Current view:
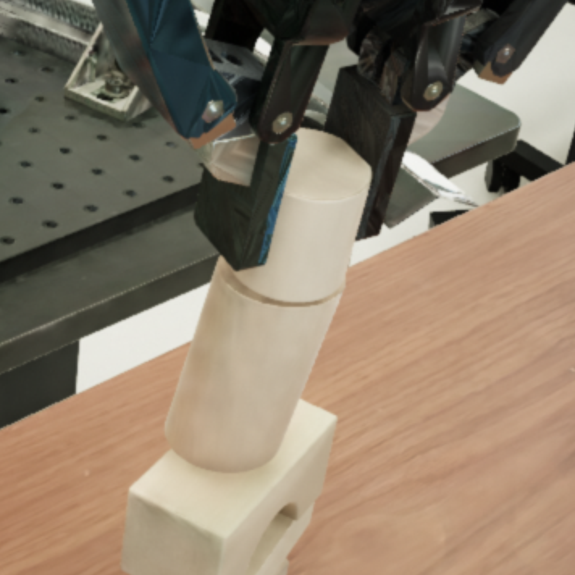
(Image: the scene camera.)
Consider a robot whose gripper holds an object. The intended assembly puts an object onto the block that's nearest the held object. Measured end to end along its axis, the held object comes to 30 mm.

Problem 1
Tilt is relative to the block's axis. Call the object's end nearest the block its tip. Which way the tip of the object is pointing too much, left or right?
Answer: It points too much to the left.

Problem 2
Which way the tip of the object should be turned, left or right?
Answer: It should be turned to the right.

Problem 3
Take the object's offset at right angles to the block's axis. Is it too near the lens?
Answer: Yes

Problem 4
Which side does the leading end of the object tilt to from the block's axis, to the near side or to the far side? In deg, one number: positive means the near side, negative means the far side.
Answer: -5

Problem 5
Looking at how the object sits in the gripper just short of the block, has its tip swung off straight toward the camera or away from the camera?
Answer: Its tip has swung 5° away from the camera.
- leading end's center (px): (285, 264)
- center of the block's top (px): (281, 269)
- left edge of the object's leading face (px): (226, 252)
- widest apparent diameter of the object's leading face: 120 px
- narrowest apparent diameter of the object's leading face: 73 px
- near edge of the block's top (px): (275, 305)
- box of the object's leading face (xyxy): [226, 228, 344, 303]
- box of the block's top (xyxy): [217, 235, 346, 306]
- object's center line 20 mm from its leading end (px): (302, 197)
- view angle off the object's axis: 53°
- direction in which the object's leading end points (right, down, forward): [-0.15, 0.76, 0.64]
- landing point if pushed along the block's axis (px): (284, 273)
